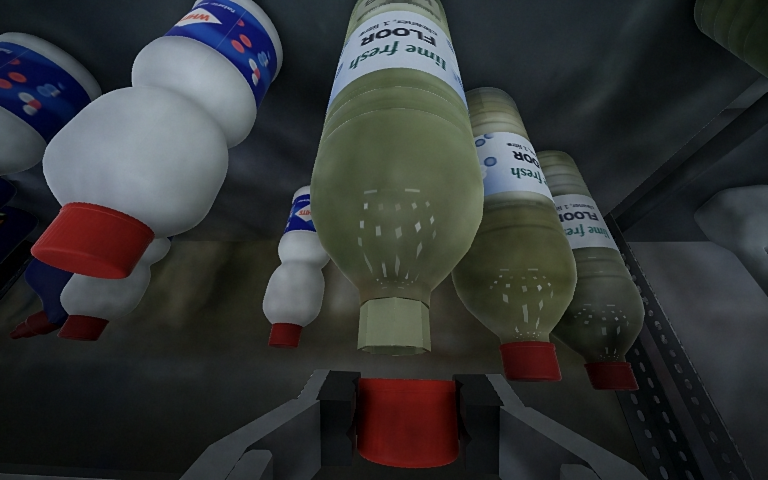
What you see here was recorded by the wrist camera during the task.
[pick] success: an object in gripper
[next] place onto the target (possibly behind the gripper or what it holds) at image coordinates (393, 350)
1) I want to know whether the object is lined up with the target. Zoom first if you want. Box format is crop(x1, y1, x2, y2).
crop(300, 280, 500, 480)
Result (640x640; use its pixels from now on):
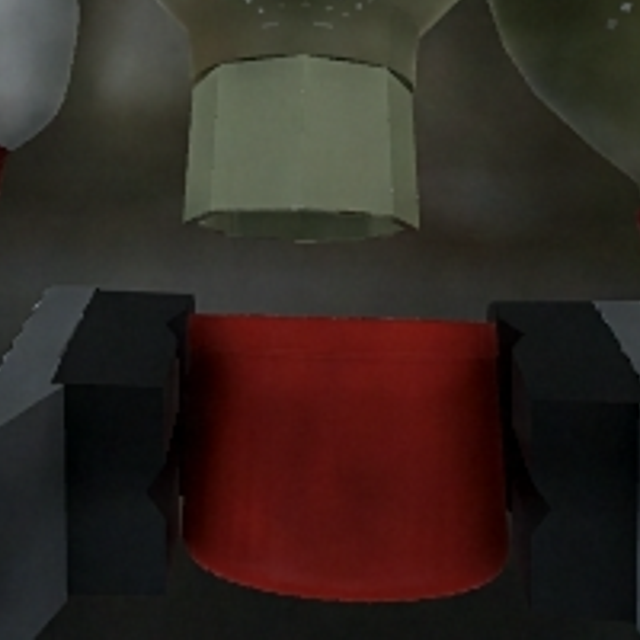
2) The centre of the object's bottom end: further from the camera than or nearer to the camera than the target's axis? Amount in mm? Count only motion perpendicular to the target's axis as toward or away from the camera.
Can't tell exactly from this view: somewhere between 6.0 mm nearer and 4.0 mm further. I'd look again from closer, or from another side.
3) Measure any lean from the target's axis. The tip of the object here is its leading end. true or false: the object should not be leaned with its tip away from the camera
false
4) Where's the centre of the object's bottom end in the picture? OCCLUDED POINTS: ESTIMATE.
(339, 317)
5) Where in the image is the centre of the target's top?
(299, 226)
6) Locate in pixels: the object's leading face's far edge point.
(336, 317)
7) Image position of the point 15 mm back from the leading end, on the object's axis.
(342, 502)
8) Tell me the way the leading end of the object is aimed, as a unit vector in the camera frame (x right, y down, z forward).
[0.02, -0.88, 0.47]
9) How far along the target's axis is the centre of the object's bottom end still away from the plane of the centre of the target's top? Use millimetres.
8.6 mm
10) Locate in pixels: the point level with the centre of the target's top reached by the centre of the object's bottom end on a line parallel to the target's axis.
(338, 225)
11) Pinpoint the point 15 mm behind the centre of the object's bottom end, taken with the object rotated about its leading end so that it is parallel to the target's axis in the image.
(342, 503)
